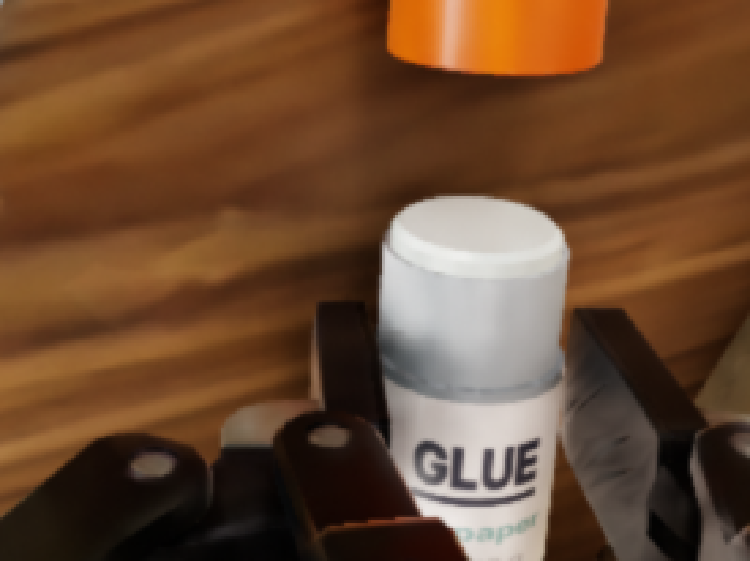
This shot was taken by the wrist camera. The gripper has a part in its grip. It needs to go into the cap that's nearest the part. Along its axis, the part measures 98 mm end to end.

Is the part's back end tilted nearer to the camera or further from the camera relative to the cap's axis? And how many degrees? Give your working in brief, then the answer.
Leading end at [477, 221]
30 mm back along its center line: [461, 419]
If it were straight, that would be at [460, 425]
The difference has a component of 5.7 px further from the camera
At about 3.28 px/mm, that's 5.7 / 3.28 = 1.7 mm
Its back end leans asin(1.7 / 30) = 3° that way, so its leading end points nearer to the camera
Answer: 3° further
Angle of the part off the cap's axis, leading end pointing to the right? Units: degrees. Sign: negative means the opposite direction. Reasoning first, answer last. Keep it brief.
Leading end at [477, 221]
30 mm back along its center line: [461, 419]
If it were straight, that would be at [460, 425]
The difference has a component of 1.1 px to the right
At about 7.26 px/mm, that's 1.1 / 7.26 = 0.2 mm
Its back end leans asin(0.2 / 30) = 0° that way
Answer: 0
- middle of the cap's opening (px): [492, 54]
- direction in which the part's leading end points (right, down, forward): [0.01, -0.94, -0.34]
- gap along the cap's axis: 21.8 mm
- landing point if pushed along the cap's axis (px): [490, 58]
